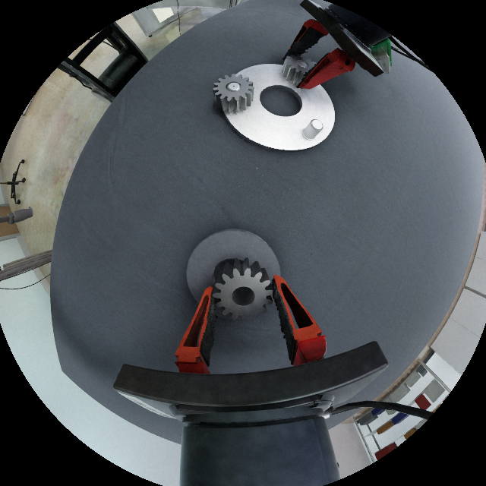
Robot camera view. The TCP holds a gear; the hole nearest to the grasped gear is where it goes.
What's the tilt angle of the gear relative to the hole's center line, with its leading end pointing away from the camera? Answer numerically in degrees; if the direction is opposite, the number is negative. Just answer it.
-1
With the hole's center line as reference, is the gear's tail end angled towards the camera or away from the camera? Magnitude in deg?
away, 1°
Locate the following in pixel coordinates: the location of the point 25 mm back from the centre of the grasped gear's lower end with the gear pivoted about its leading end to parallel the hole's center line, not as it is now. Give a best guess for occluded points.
[242, 295]
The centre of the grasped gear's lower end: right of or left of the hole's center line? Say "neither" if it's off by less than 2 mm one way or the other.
right
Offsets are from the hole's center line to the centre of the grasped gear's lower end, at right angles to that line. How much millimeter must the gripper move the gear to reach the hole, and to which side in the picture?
9 mm to the left
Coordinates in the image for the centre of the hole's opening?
[232, 279]
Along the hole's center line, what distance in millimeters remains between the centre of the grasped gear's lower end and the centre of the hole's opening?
Hard to tell at this size: roughly 20 to 39 mm. A closer look would settle it.
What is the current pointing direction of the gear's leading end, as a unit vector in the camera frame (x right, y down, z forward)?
[-0.02, -0.19, 0.98]
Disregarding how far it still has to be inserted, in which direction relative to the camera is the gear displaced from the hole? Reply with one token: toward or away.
toward
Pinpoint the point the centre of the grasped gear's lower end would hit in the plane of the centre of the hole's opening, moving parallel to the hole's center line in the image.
[242, 269]
